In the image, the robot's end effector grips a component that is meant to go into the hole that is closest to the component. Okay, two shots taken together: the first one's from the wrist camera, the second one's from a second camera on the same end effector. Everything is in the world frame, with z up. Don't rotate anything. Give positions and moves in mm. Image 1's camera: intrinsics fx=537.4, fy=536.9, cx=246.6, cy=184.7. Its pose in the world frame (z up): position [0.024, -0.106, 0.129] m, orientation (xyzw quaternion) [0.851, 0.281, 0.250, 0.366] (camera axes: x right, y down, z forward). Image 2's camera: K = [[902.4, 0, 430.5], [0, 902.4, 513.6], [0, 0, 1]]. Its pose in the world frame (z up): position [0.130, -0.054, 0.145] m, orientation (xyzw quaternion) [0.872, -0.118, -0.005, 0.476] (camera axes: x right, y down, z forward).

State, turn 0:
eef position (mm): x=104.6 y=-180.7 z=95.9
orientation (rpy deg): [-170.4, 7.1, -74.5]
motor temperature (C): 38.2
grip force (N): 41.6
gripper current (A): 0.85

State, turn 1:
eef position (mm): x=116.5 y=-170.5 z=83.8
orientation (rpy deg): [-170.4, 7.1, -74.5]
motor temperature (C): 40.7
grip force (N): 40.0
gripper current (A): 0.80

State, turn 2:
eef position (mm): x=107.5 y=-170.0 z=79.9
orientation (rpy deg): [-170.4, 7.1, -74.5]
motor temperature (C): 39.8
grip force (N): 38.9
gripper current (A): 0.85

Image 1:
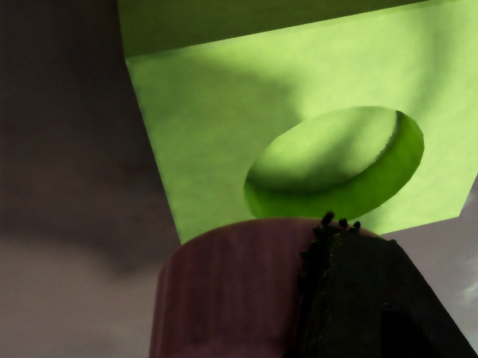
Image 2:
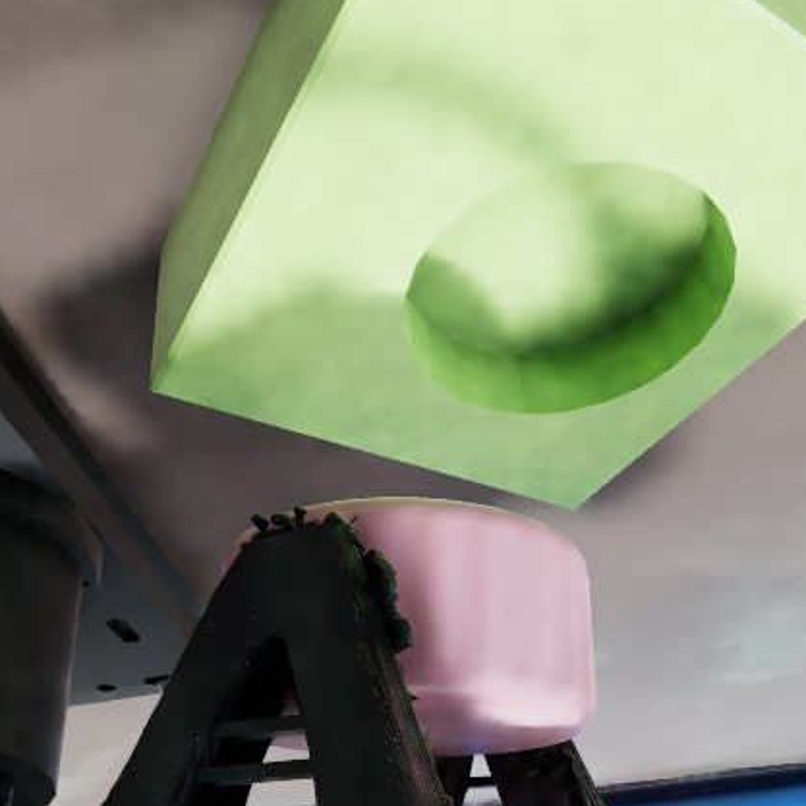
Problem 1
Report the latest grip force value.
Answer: 38.9 N

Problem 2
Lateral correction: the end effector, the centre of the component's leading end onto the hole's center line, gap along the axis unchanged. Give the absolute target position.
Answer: x=140.0 y=-165.2 z=79.9

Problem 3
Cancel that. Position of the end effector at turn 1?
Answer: x=116.5 y=-170.5 z=83.8
